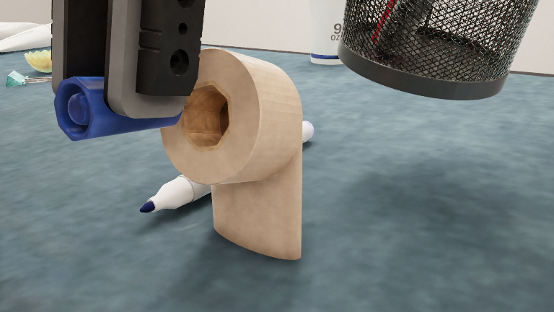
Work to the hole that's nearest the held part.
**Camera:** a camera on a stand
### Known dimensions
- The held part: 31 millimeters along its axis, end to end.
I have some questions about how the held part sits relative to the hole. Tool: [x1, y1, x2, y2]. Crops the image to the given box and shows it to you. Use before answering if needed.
[60, 0, 330, 270]
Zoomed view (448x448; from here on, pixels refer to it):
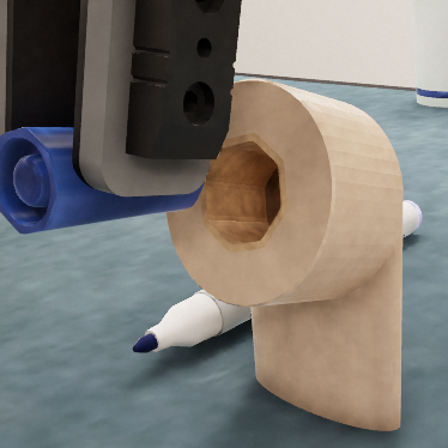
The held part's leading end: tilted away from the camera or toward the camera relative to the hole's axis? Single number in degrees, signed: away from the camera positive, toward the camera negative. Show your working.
If it were straight, the held part would be seen about 49° from end-on
It's seen about 46° from end-on
Its tail end leans 49 - 46 = 3° toward the camera, so its leading end points away from the camera
Answer: +3
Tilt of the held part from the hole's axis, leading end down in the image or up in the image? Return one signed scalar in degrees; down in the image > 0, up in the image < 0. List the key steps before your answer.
Leading end at (175,170)
30 mm back along its center line: (28,181)
If it were straight, that would be at (22,152)
The difference has a component of 28.2 px down in the image
At about 6.64 px/mm, that's 28.2 / 6.64 = 4.2 mm
Its tail end leans asin(4.2 / 30) = 8° that way, so its leading end points up in the image
Answer: -8
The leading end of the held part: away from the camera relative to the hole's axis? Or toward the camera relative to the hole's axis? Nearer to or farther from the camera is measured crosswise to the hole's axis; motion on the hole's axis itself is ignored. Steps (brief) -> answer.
Leading end at (175,170), hole at (241,193)
Gap along the axis ≈ 15.1 mm
Pushed straight in, it lands at (232,177)
Its miss has a component of 10.7 px away from the camera
Scale that way ≈ 3.63 px/mm
Offset = 10.7 / 3.63 = 2.9 mm
Answer: away
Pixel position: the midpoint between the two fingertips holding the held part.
(101,134)
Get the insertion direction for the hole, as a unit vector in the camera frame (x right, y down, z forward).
[0.56, -0.01, 0.83]
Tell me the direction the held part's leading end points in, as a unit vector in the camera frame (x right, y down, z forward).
[0.52, -0.16, 0.84]
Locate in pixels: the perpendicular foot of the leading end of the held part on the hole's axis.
(184,188)
